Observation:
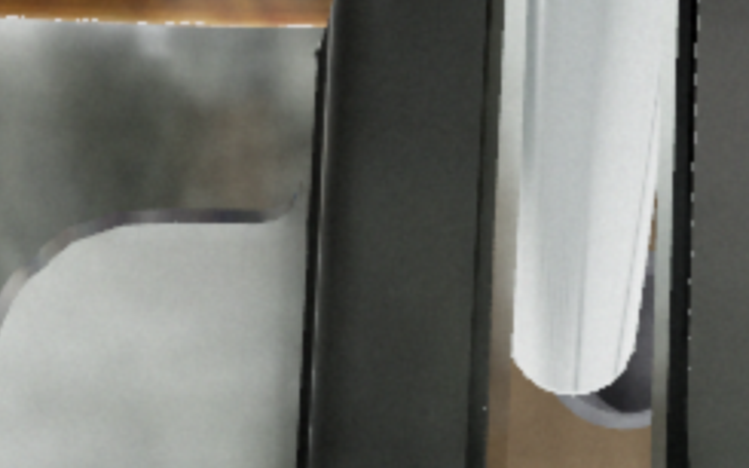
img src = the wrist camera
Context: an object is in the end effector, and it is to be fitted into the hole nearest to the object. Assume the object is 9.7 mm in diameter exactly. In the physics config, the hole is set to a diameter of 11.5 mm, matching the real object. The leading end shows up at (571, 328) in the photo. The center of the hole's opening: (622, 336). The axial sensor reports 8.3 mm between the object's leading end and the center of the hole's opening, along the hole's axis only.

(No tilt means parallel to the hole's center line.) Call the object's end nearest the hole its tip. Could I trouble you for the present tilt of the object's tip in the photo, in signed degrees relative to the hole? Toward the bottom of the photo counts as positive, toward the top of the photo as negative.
+9°

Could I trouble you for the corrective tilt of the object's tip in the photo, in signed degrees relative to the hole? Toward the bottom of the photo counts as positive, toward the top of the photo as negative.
-9°

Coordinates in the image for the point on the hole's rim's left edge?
(548, 337)

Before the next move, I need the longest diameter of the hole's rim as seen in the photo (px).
155 px

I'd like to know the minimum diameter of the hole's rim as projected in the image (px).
147 px

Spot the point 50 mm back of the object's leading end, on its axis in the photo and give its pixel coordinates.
(580, 148)

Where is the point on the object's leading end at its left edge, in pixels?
(506, 327)

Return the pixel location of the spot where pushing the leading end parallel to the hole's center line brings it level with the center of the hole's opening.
(585, 333)

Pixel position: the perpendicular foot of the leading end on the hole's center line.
(609, 331)
